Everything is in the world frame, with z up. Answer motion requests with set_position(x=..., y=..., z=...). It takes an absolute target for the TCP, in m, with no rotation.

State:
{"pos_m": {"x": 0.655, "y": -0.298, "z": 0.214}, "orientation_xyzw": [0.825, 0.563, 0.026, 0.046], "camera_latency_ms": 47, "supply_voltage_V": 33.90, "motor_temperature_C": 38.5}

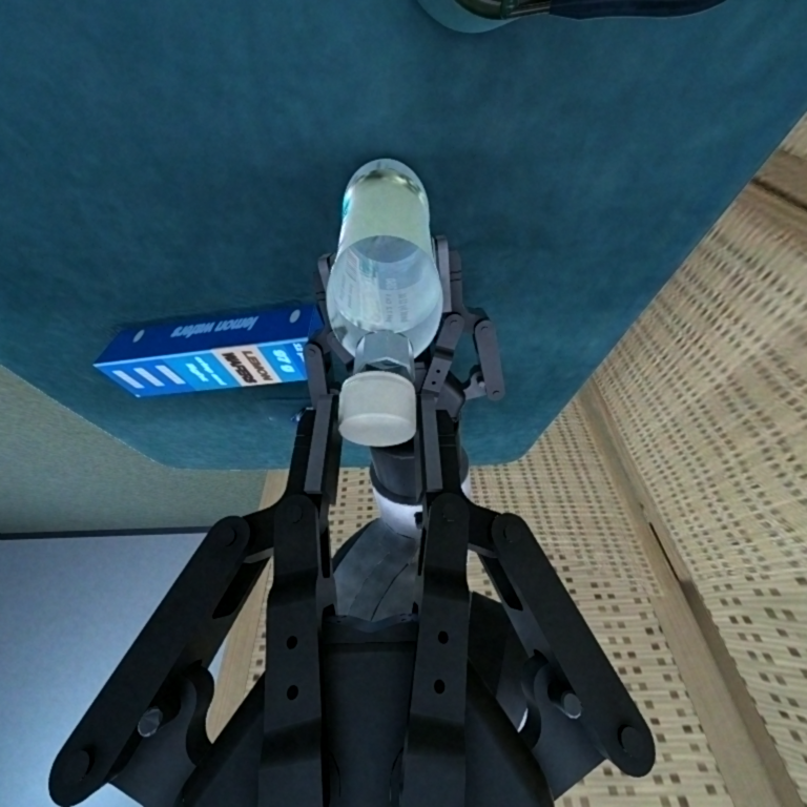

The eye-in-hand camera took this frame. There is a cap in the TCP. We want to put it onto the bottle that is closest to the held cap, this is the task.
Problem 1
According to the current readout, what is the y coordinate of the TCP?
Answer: -0.298 m
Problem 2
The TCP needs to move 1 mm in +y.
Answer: set_position(x=0.655, y=-0.297, z=0.214)
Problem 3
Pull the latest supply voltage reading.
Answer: 33.90 V
